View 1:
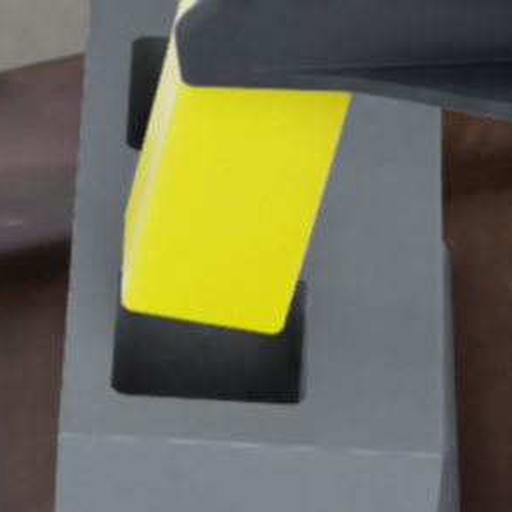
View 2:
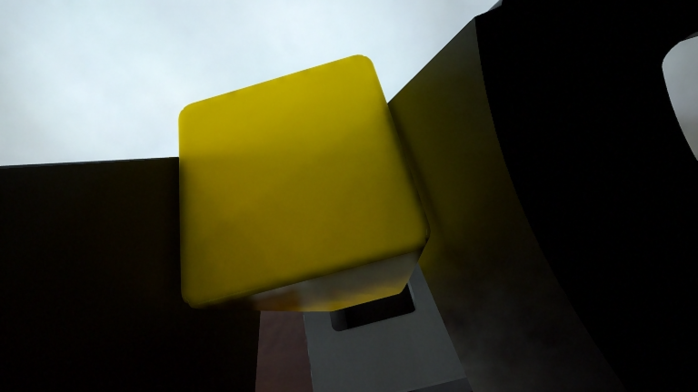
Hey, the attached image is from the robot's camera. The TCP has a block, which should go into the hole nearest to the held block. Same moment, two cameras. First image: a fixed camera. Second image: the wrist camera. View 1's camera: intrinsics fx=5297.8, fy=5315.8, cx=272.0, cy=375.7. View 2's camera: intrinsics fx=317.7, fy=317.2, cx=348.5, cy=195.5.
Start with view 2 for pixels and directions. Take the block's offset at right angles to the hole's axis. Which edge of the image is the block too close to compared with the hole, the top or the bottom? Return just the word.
top
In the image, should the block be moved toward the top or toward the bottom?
Bottom
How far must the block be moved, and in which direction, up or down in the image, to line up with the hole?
2 mm down
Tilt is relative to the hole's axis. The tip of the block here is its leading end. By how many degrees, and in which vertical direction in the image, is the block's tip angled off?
8° up
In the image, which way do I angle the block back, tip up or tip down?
Tip down
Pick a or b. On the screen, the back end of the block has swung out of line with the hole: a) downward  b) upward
a
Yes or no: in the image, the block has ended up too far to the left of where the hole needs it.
Yes
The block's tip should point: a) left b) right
b
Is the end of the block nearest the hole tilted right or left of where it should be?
left
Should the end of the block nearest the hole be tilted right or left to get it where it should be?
right
